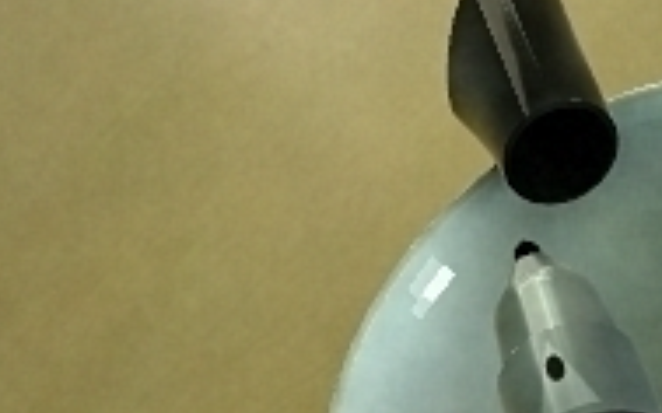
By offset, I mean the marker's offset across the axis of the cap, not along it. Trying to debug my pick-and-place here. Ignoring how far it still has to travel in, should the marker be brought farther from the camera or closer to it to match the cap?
Farther
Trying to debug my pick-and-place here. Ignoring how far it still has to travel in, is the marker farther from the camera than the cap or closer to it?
Closer
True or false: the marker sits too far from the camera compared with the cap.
False
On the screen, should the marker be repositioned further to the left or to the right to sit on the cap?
It should be repositioned further to the right.
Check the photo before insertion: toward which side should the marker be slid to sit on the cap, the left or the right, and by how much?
The right, 8.5 mm
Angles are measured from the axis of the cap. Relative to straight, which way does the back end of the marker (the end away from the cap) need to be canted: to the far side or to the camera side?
Far side
